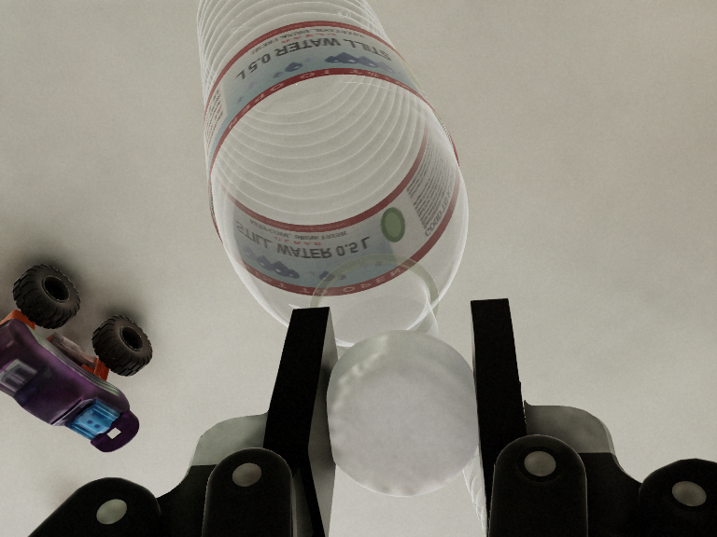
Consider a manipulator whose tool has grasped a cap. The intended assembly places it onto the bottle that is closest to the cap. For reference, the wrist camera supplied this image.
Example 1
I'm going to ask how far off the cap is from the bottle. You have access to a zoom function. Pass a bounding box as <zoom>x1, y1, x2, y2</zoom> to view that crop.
<zoom>280, 230, 560, 510</zoom>
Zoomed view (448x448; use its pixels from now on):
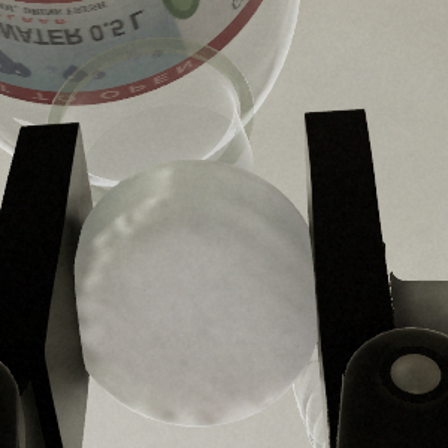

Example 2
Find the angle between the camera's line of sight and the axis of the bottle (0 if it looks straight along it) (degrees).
41°

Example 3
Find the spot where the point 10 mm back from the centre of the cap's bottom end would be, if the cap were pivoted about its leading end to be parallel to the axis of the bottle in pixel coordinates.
(215, 336)

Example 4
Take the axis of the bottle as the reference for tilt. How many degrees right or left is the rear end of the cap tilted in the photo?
9° left.

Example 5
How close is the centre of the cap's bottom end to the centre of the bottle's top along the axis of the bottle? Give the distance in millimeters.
17.1 mm

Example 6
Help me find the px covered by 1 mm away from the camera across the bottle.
6.0

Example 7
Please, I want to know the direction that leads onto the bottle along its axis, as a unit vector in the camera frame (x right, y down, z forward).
[-0.17, -0.57, 0.81]

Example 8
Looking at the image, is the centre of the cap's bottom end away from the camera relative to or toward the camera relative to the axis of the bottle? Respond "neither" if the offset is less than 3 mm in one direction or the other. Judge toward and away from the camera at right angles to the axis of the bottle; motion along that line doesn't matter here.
neither

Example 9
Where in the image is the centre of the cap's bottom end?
(195, 273)

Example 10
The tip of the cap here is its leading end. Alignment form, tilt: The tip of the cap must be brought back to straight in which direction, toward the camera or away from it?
The tip must be brought back 22° toward the camera.

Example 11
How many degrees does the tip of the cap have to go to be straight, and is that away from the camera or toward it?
22°, toward the camera

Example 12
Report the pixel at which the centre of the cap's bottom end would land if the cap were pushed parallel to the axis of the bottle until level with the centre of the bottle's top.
(167, 179)
